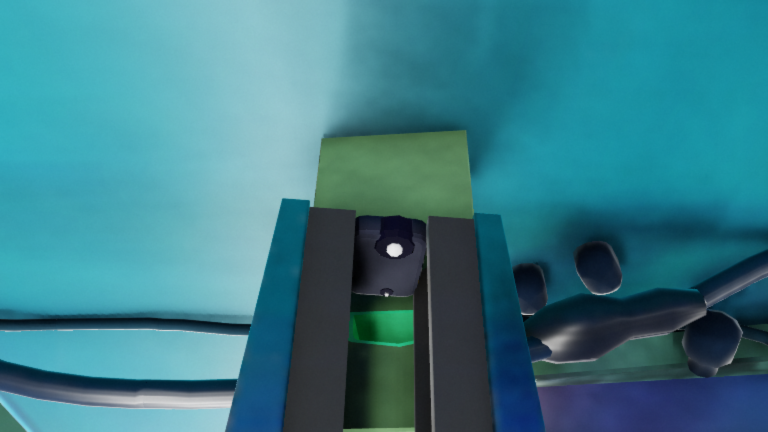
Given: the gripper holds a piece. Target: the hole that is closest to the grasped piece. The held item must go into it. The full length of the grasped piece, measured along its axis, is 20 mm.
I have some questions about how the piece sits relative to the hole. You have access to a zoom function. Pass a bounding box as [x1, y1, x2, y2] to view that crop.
[260, 170, 460, 370]
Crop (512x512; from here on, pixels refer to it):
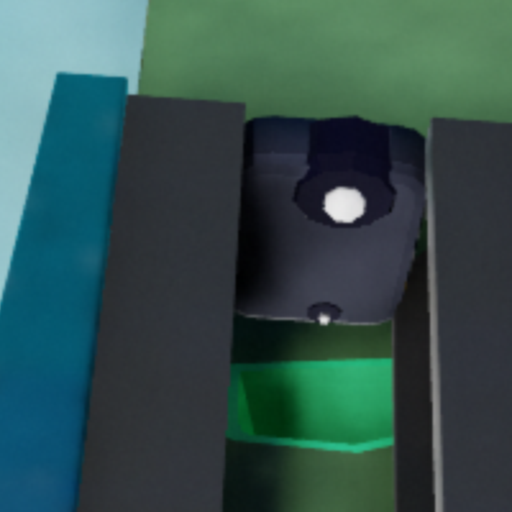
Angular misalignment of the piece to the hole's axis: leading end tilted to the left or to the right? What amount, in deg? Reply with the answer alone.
11° left
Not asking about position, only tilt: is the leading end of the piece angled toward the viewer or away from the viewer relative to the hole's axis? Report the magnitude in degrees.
3° away
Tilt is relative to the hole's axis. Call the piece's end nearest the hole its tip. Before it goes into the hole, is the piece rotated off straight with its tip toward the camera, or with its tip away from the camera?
It's rotated with its tip away from the camera.
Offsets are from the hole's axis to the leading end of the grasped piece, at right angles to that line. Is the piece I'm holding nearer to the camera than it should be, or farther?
It's farther than it should be.
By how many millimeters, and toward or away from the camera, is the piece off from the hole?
5 mm away from the camera.
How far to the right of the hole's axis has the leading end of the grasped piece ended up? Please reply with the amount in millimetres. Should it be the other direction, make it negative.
-1
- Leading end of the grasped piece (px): [308, 304]
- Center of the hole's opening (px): [338, 405]
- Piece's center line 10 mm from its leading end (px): [322, 223]
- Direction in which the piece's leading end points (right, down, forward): [-0.10, 0.63, 0.77]
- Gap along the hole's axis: 5 mm
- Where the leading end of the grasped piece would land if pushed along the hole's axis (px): [315, 346]
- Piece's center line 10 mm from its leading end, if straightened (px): [294, 220]
